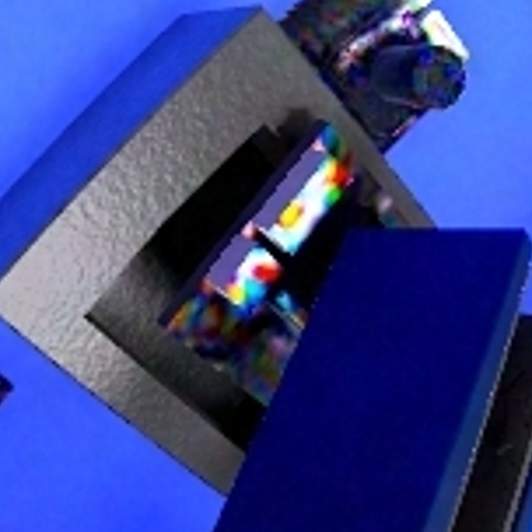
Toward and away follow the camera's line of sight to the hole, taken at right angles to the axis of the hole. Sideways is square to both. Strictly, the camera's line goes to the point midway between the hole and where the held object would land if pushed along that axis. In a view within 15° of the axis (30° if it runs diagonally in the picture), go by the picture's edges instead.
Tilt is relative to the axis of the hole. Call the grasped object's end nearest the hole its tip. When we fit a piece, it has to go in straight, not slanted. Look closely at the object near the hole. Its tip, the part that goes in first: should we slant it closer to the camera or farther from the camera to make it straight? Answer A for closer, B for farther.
B
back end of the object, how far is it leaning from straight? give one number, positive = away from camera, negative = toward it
+12.3°
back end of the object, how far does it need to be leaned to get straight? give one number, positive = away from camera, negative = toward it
-12.3°
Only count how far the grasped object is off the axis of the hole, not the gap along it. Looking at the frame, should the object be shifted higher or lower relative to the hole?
Lower
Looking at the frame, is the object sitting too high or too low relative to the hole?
Too high
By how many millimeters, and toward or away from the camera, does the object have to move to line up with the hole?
4 mm toward the camera.
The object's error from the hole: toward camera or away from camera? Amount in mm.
Away from camera, 4 mm.
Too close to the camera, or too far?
Too far.
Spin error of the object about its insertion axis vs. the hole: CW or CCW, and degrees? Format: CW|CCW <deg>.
CCW 3.5
